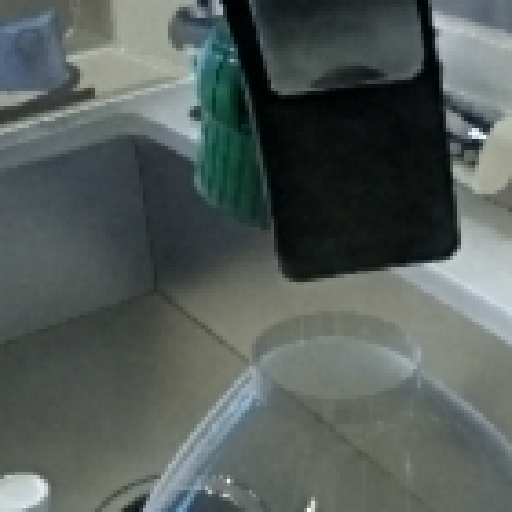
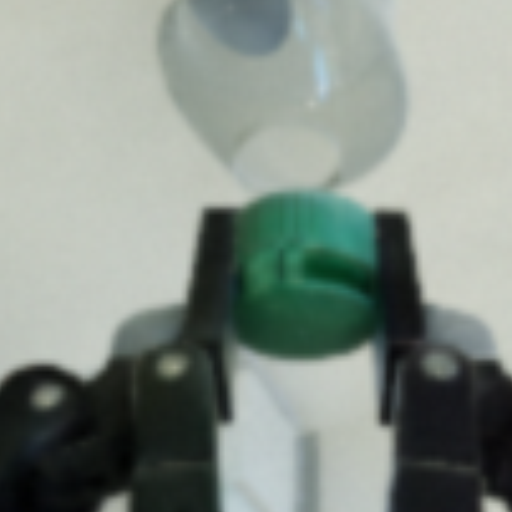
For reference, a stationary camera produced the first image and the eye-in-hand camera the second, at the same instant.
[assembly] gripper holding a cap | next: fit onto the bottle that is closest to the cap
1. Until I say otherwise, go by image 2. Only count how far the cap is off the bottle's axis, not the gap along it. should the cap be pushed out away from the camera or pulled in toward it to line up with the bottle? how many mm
pushed out away from the camera, 2.1 mm
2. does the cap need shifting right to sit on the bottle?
no
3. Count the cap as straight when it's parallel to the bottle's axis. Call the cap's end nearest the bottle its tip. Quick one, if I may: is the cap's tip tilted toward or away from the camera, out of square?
Toward
